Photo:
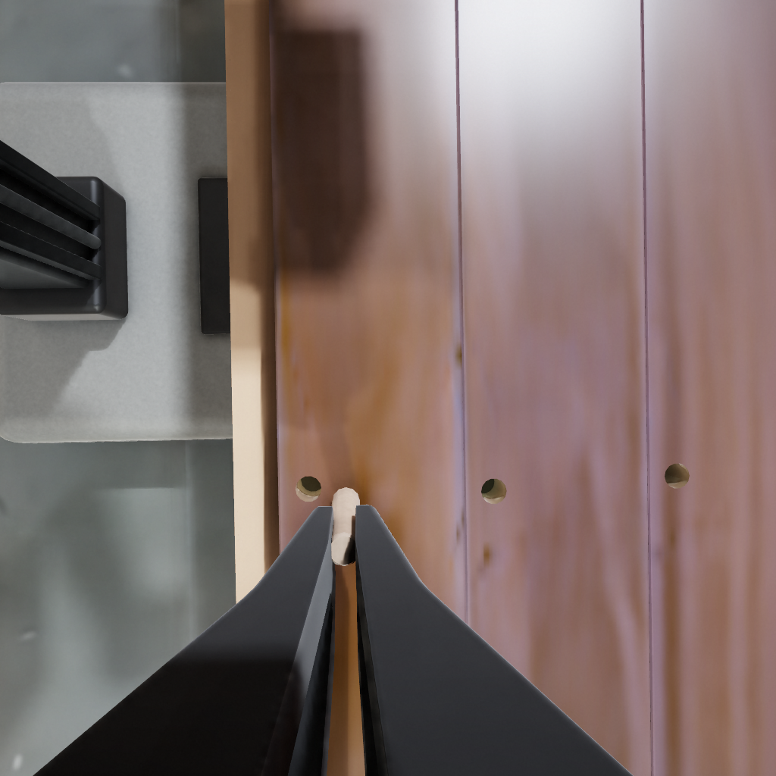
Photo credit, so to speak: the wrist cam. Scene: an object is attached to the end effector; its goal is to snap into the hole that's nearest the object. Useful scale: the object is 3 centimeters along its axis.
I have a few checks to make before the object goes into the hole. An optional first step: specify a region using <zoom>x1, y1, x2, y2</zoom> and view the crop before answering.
<zoom>240, 410, 420, 590</zoom>
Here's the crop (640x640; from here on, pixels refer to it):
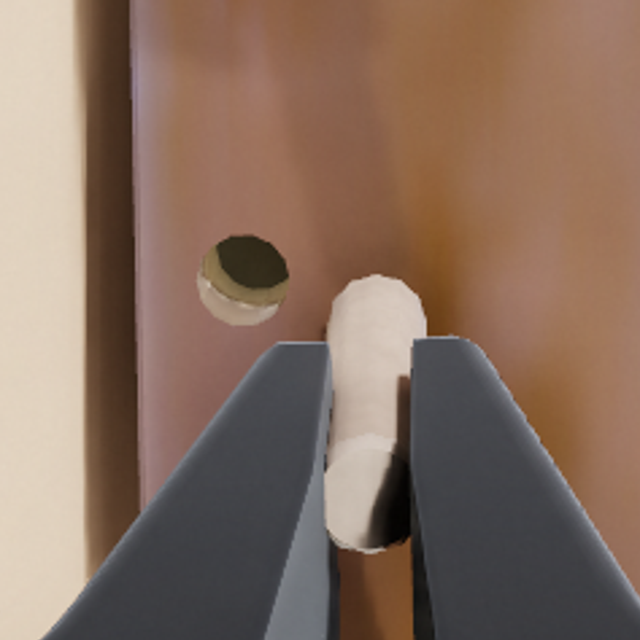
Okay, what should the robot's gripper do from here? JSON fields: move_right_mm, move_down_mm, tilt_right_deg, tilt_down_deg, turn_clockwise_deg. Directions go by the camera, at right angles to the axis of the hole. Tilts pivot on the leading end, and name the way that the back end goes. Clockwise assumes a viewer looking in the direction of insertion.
{"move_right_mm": -8.0, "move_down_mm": -1.9, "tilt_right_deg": -1, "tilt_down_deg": -5, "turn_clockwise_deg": 0}
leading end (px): (377, 319)
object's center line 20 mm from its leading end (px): (372, 428)
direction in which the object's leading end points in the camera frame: [-0.05, -0.10, 0.99]
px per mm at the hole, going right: 17.0
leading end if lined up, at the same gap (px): (239, 288)
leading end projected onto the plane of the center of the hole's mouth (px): (378, 310)
